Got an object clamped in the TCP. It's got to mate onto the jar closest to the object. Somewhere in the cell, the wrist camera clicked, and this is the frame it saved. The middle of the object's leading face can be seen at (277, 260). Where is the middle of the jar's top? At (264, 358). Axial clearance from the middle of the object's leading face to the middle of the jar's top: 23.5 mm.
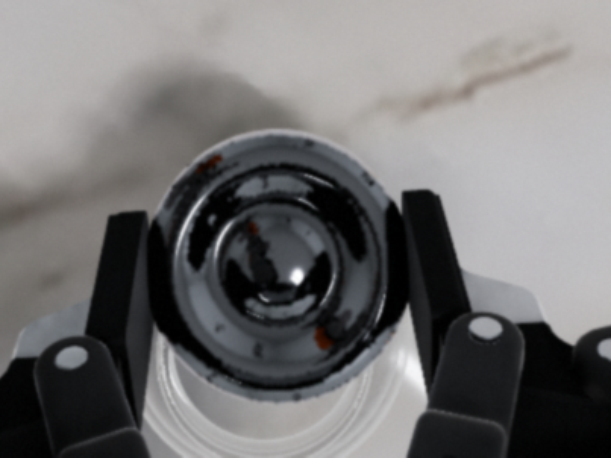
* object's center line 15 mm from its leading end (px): (277, 267)
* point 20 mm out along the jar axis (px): (264, 377)
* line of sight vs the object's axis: 5°
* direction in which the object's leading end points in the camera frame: [0.00, 0.13, 0.99]
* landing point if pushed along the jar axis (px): (276, 249)
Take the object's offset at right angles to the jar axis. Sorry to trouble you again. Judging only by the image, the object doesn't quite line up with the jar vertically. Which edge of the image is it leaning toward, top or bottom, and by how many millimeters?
Top, 24 mm
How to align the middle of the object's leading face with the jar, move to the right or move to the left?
left
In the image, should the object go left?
Yes
